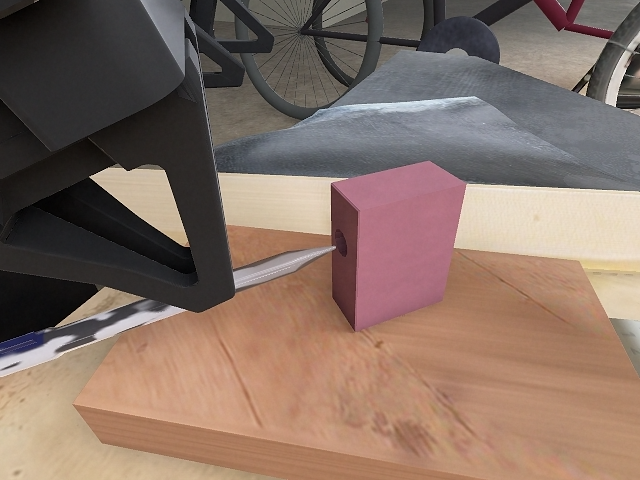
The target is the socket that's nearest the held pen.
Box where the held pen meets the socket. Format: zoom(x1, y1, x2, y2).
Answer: zoom(270, 180, 400, 310)
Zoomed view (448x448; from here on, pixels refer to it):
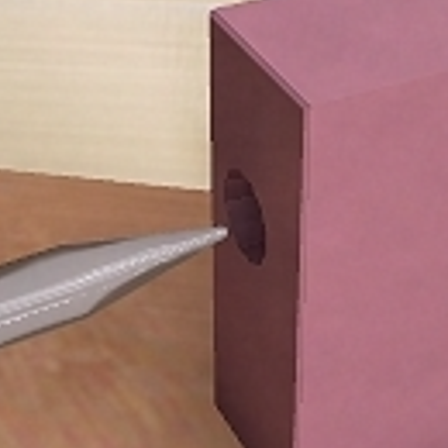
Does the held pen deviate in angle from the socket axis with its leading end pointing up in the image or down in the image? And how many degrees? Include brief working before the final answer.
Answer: Leading end at [225, 230]
20 mm back along its center line: [36, 294]
If it were straight, that would be at [37, 283]
The difference has a component of 10.9 px down in the image
At about 10.23 px/mm, that's 10.9 / 10.23 = 1.1 mm
Its rear end leans asin(1.1 / 20) = 3° that way, so its leading end points up in the image
=> up, 3 degrees
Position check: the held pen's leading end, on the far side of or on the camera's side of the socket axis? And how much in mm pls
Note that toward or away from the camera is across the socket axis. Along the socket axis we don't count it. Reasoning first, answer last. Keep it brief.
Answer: Leading end at [225, 230], socket at [244, 217]
Gap along the axis ≈ 4.7 mm
Pushed straight in, it lands at [267, 219]
Its miss has a component of 21.7 px towards the camera
Scale that way ≈ 3.46 px/mm
Offset = 21.7 / 3.46 = 6.3 mm
=> camera's side, 6.3 mm
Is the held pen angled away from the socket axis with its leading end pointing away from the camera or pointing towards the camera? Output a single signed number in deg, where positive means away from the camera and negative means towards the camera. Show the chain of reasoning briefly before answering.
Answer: If it were straight, the held pen would be seen about 70° from end-on
It's seen about 84° from end-on
Its rear end leans 84 - 70 = 14° away from the camera, so its leading end points towards the camera
=> -14
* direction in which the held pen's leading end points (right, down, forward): [0.95, -0.32, 0.07]
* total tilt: 14 degrees
